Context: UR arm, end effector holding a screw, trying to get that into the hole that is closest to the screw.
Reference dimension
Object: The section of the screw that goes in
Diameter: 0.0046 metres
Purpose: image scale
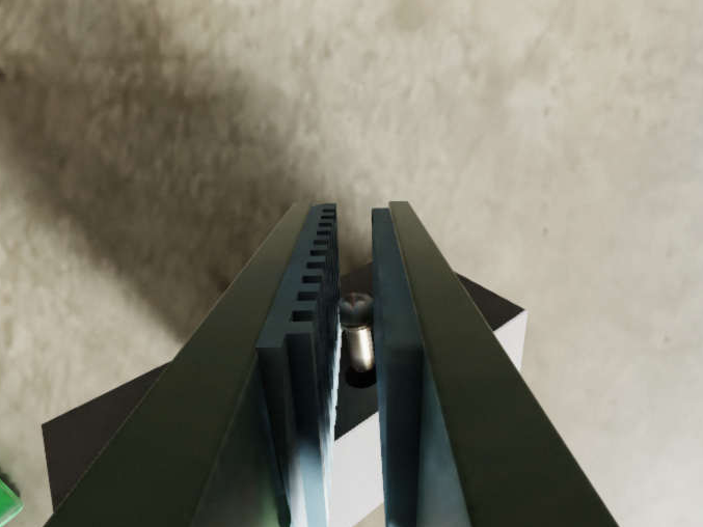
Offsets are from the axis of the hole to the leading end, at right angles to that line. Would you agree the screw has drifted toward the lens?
No

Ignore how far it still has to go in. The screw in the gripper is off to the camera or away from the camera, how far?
Away from the camera, 2.0 mm.

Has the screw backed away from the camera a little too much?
Yes
